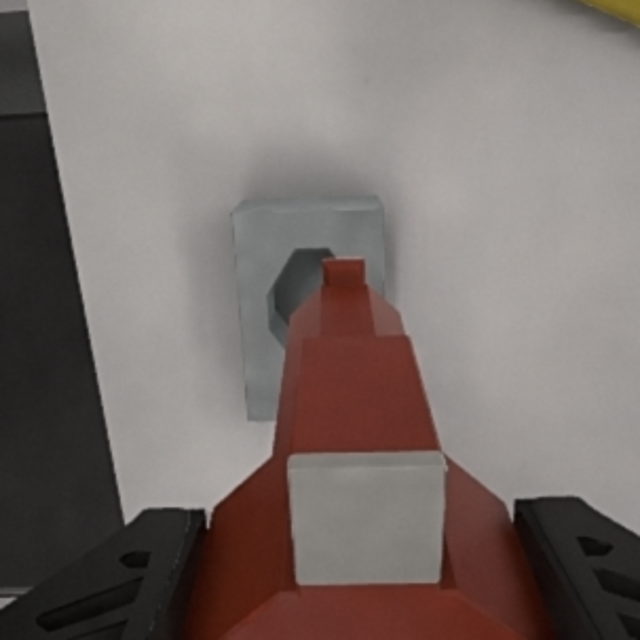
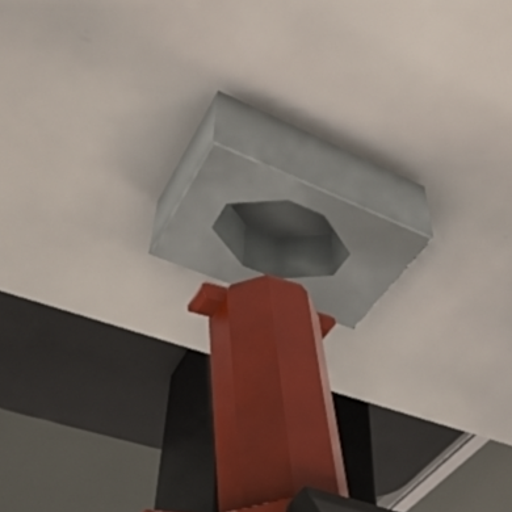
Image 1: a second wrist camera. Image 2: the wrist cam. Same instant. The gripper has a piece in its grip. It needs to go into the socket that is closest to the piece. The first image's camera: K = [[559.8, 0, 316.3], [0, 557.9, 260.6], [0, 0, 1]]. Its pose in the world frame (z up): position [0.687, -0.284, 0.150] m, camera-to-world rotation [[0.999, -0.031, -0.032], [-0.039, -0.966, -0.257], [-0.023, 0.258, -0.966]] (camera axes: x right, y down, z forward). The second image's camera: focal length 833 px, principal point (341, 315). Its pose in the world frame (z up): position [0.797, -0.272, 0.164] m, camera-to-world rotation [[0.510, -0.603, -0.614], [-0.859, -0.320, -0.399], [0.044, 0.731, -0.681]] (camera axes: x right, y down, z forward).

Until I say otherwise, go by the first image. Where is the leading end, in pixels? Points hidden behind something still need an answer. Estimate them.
(344, 326)
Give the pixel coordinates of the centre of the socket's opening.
(314, 311)
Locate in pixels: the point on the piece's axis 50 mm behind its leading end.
(358, 547)
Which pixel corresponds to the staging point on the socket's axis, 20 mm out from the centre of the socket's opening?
(311, 343)
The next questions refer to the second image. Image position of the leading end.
(262, 306)
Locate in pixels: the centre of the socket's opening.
(282, 241)
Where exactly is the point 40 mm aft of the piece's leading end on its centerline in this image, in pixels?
(283, 486)
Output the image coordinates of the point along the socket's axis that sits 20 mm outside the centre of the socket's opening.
(281, 303)
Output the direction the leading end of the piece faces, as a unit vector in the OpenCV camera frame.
[-0.14, -0.76, 0.63]
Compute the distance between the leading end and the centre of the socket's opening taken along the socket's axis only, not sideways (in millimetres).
30.3 mm
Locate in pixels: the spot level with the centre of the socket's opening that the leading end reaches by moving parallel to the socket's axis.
(265, 208)
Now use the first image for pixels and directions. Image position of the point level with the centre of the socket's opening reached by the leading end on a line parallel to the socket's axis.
(341, 279)
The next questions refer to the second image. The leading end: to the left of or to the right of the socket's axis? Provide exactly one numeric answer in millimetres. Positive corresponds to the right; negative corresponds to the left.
-3.9
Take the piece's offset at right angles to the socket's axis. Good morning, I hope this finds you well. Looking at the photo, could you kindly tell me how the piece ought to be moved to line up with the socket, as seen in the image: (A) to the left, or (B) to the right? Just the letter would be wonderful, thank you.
B
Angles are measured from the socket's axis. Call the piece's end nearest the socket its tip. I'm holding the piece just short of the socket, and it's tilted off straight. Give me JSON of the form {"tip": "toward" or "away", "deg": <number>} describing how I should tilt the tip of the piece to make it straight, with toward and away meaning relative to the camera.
{"tip": "away", "deg": 3.0}
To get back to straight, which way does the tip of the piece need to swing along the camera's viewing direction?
Away from the camera
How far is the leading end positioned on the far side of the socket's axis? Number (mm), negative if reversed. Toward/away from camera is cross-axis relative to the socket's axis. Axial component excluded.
-9.8
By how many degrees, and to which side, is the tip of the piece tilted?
6.0° to the left
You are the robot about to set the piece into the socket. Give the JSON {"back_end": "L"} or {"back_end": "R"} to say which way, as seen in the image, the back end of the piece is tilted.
{"back_end": "R"}
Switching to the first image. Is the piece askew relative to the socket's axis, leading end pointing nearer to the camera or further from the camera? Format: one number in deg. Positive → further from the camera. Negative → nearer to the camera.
-6.7
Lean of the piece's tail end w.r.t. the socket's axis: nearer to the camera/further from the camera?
Further
